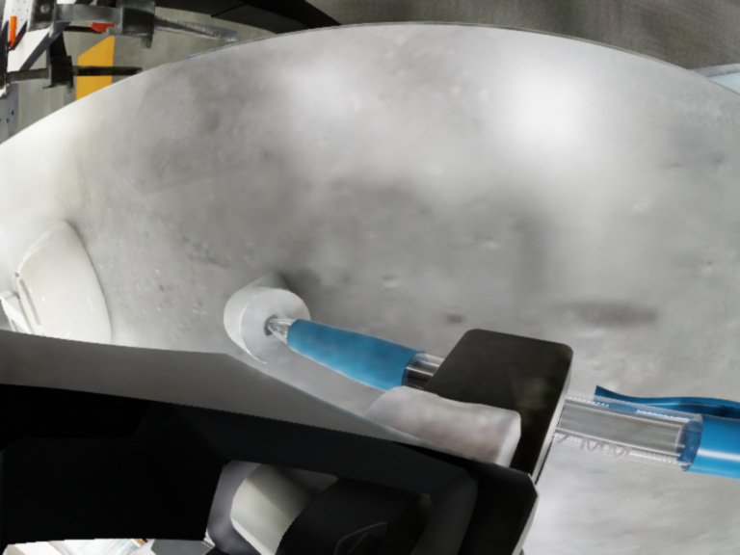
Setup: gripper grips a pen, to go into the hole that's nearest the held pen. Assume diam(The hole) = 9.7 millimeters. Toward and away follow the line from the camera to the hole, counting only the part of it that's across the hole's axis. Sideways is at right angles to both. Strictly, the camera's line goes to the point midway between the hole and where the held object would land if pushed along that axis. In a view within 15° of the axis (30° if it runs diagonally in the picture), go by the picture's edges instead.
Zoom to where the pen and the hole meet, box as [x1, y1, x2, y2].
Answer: [230, 290, 350, 410]
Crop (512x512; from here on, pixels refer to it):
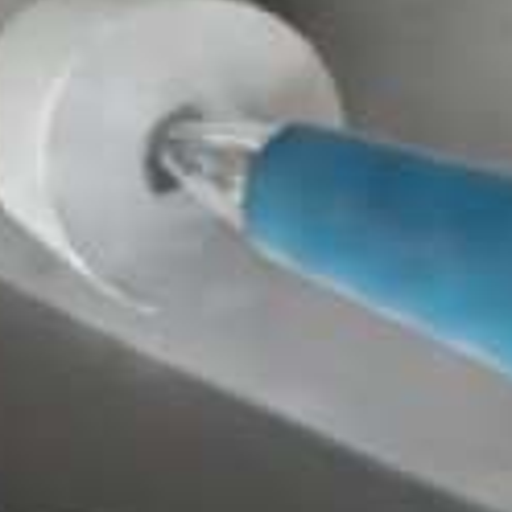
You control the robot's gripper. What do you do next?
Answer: Tilt the pen's tail end 17 degrees toward the viewer, pivoting on its leading end. Move the pen 2.8 mm away from the viewer. Then guide it straight in.
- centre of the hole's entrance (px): [200, 157]
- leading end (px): [178, 146]
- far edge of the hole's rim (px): [254, 178]
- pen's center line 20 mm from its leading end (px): [350, 211]
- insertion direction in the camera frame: [-0.56, 0.00, 0.83]
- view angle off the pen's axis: 37 degrees
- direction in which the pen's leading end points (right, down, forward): [-0.76, -0.12, 0.64]
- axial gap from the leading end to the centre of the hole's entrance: 2.0 mm
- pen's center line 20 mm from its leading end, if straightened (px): [278, 184]
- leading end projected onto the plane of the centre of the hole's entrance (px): [170, 143]
